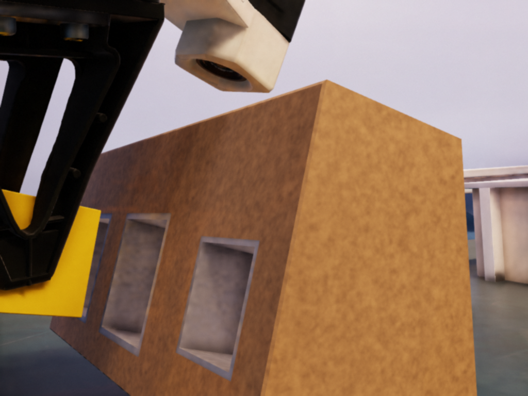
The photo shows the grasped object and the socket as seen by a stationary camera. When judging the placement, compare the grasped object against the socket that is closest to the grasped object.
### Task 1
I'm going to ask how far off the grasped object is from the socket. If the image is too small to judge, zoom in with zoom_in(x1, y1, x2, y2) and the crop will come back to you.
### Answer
zoom_in(0, 130, 250, 380)
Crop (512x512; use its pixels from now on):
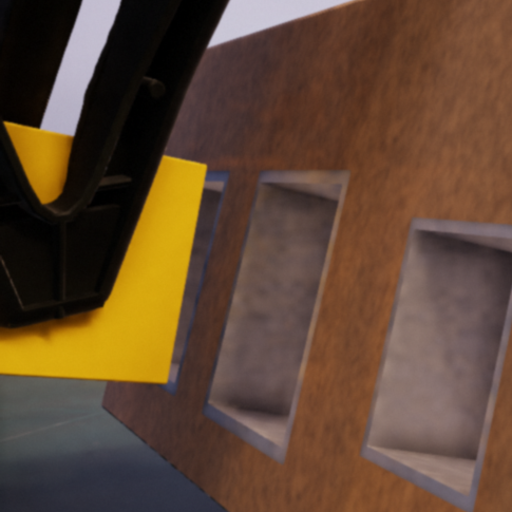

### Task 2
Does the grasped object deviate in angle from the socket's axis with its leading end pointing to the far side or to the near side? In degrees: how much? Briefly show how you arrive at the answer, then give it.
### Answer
If it were straight, the grasped object would be seen about 77° from end-on
It's seen about 61° from end-on
Its rear end leans 77 - 61 = 16° to the near side, so its leading end points to the far side
=> 16 degrees to the far side

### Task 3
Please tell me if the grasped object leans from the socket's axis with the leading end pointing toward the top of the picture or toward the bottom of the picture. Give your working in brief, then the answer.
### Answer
Leading end at (131, 264)
10 mm back along its center line: (70, 256)
If it were straight, that would be at (64, 251)
The difference has a component of 3.5 px toward the bottom of the picture
At about 6.88 px/mm, that's 3.5 / 6.88 = 0.5 mm
Its rear end leans asin(0.5 / 10) = 3° that way, so its leading end points toward the top of the picture
=> up

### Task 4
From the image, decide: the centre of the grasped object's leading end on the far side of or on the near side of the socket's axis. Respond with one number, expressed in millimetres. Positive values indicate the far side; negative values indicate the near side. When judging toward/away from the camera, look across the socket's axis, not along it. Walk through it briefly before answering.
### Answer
Leading end at (131, 264), socket at (270, 301)
Gap along the axis ≈ 19.1 mm
Pushed straight in, it lands at (251, 287)
Its miss has a component of 21.6 px to the far side
Scale that way ≈ 2.07 px/mm
Offset = 21.6 / 2.07 = 10.4 mm
=> 10.4

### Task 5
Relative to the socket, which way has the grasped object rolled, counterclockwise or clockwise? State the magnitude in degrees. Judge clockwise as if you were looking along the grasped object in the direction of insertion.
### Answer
2 degrees counterclockwise

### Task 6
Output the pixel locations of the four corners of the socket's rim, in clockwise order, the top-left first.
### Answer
(260, 182), (342, 183), (281, 447), (207, 403)

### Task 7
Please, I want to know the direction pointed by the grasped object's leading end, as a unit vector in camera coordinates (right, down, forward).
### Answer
[0.66, 0.20, 0.72]

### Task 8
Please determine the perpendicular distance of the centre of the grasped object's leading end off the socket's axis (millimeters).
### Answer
10.6
